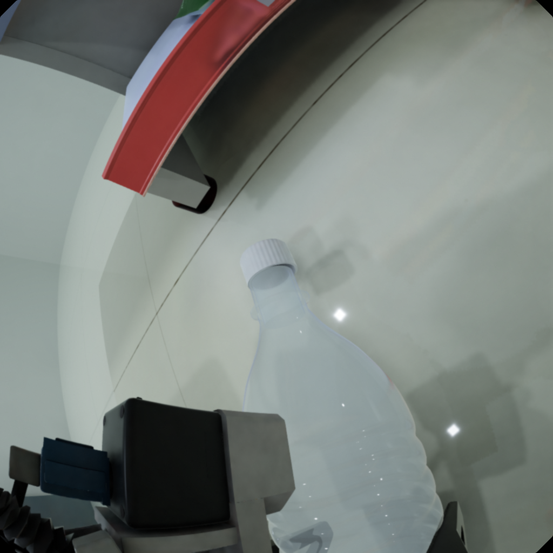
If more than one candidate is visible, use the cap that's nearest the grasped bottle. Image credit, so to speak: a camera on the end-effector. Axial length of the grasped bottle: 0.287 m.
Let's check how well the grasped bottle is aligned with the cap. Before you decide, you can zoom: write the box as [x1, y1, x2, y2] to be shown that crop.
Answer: [140, 190, 380, 430]
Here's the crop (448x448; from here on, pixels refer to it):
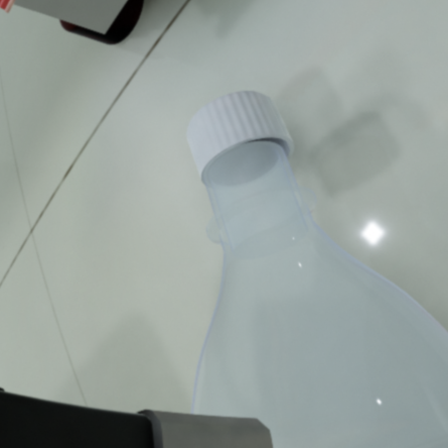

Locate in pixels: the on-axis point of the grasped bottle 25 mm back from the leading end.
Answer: [270, 242]

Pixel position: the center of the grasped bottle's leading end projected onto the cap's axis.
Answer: [250, 169]

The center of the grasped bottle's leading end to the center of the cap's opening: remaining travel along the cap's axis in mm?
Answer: 1.9 mm

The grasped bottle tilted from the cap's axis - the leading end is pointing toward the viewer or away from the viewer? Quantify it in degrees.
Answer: 3° away

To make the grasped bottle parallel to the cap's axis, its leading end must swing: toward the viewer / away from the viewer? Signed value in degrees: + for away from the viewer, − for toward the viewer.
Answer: -3

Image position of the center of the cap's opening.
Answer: [248, 163]

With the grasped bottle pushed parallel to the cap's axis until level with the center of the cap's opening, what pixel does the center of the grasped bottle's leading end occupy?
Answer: [242, 160]

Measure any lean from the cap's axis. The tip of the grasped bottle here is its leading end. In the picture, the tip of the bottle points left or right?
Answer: right

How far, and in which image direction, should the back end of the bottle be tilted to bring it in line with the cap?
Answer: 2° to the right

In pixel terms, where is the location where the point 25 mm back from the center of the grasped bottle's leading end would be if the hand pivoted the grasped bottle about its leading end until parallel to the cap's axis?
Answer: [275, 242]

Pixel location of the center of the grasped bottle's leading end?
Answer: [244, 166]

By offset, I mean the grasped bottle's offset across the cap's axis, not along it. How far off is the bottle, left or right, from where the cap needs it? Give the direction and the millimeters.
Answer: 1.4 mm left

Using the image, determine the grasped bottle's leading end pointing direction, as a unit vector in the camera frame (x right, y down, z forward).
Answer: [-0.30, -0.83, 0.48]

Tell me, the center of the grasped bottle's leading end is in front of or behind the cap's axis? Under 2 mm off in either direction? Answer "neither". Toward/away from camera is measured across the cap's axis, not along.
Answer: In front

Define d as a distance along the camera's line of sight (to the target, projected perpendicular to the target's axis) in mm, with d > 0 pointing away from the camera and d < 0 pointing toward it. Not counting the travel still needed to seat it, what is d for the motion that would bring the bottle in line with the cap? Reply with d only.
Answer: 3.6
